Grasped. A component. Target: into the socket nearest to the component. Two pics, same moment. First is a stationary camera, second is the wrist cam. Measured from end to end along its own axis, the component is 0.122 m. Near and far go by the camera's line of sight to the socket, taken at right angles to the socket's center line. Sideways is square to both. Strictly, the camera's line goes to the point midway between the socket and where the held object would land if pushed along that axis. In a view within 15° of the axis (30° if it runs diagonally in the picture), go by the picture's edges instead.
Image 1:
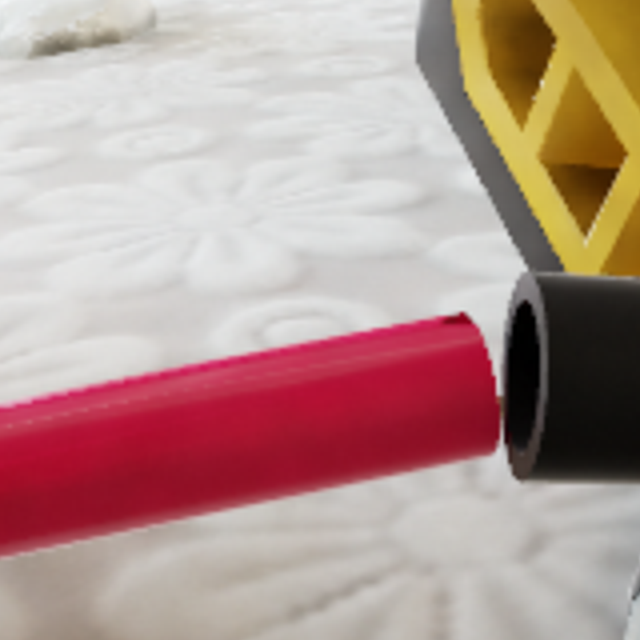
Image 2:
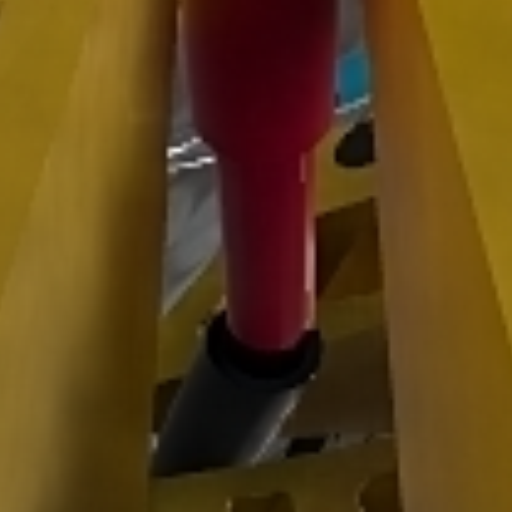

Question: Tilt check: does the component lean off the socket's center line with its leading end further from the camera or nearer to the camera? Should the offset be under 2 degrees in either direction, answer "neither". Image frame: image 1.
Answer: Further
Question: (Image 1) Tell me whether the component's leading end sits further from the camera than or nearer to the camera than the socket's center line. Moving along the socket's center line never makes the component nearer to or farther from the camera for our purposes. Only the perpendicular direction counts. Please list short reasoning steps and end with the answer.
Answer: Image 1: leading end at (476, 384), socket at (522, 376)
Image 2: leading end at (270, 316), socket at (264, 344)
Let g be the gap along the axis, d the offset away from image 1's camera, and s the offset downward in image 1
s ≈ 0.5 mm
In image 1 it looks 2.3 mm out along the axis: 0.97 g + 0.23 d = 2.3
In image 2 it looks 2.7 mm out along the axis: 0.48 g + 0.87 d - 0.11 s = 2.7
Solving: g = 1.9 mm, d = 2.1 mm
=> Further
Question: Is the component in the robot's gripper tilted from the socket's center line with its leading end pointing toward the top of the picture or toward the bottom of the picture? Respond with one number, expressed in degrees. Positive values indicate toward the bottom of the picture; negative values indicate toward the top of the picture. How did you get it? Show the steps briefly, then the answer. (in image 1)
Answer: Leading end at (476, 384)
20 mm back along its center line: (90, 463)
If it were straight, that would be at (83, 373)
The difference has a component of 88.2 px toward the bottom of the picture
At about 20.07 px/mm, that's 88.2 / 20.07 = 4.4 mm
Its tail end leans asin(4.4 / 20) = 13° that way, so its leading end points toward the top of the picture
=> -13
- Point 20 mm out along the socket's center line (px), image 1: (119, 364)
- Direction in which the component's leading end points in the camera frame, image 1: [0.96, -0.21, 0.17]
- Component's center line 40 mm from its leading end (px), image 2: (260, 69)
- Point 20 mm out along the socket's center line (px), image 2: (317, 243)
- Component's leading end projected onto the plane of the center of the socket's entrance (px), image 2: (265, 324)
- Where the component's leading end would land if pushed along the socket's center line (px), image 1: (512, 385)
